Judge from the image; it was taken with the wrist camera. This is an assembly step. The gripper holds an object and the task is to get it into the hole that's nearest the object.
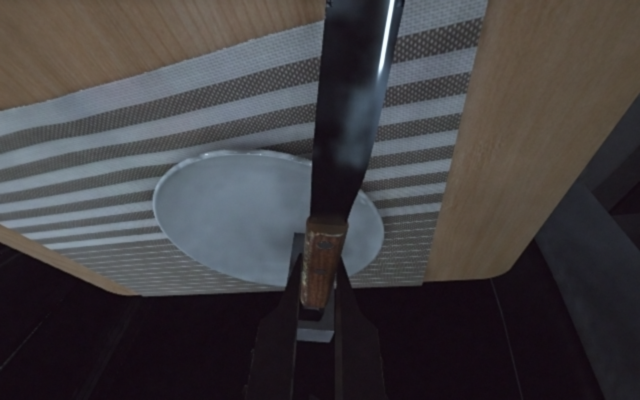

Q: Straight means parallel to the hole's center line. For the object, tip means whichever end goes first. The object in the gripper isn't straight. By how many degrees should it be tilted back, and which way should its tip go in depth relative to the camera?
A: 4.6°, tip toward the camera

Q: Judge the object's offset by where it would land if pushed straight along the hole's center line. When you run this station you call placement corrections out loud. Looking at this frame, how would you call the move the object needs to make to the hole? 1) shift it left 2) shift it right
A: 1

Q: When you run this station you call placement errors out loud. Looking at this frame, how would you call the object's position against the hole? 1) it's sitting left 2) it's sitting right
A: 2

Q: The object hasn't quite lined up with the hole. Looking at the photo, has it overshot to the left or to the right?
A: It has overshot to the right.
